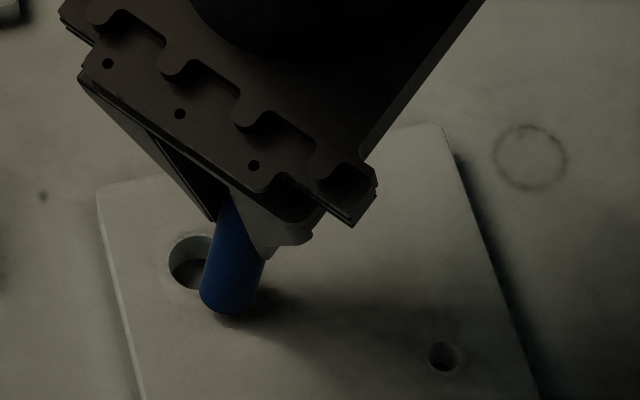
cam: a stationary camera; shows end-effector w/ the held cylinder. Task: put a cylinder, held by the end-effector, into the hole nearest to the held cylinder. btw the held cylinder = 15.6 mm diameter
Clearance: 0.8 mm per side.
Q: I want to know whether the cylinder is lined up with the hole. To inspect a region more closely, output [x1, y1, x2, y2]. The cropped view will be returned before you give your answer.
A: [170, 190, 380, 400]
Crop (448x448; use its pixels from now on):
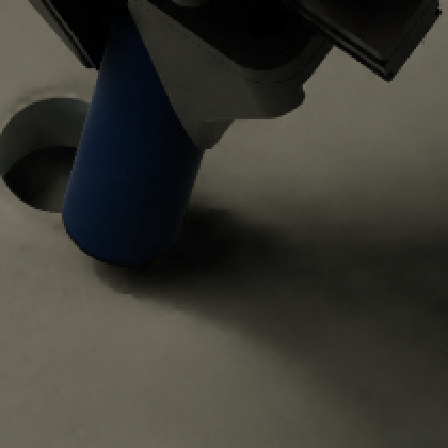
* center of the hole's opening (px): (62, 154)
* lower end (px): (120, 219)
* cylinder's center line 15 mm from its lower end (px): (140, 152)
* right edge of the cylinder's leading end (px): (178, 227)
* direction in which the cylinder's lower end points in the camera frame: [-0.21, 0.61, 0.76]
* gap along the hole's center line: 3.4 mm
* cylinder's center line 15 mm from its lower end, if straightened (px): (124, 166)
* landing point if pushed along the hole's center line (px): (119, 231)
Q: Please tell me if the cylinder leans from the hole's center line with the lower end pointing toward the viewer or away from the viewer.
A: toward
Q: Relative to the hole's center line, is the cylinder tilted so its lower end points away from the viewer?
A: no
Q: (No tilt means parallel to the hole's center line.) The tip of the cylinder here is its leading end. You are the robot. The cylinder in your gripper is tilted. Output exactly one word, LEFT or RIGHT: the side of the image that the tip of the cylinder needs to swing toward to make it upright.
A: RIGHT
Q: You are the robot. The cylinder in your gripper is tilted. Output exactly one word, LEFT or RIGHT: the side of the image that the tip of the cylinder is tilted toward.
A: LEFT
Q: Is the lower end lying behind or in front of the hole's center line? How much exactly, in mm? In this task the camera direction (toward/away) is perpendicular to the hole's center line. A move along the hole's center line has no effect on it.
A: in front, 10.9 mm
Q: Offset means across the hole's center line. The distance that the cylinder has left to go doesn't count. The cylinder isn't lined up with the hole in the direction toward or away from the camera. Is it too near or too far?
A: Too near
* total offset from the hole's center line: 13.5 mm
